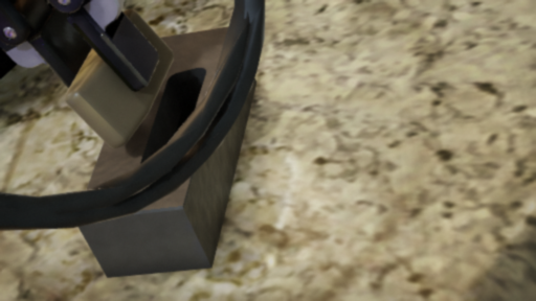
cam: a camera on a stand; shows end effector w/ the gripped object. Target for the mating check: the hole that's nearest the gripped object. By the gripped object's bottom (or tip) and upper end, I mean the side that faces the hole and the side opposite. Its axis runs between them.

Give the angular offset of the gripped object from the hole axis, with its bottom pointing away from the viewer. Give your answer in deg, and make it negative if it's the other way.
-15
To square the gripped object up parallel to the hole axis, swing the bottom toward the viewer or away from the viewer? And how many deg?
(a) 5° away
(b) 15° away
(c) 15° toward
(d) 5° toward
b
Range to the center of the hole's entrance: 45.6 cm
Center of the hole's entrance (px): (174, 116)
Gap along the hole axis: 11 mm
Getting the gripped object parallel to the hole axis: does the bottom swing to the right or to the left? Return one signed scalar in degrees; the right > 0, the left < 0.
-16
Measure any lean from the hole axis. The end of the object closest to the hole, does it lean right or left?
It leans right.
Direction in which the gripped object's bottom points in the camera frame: [0.60, 0.69, 0.41]
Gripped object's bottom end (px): (146, 102)
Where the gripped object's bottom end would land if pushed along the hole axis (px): (157, 123)
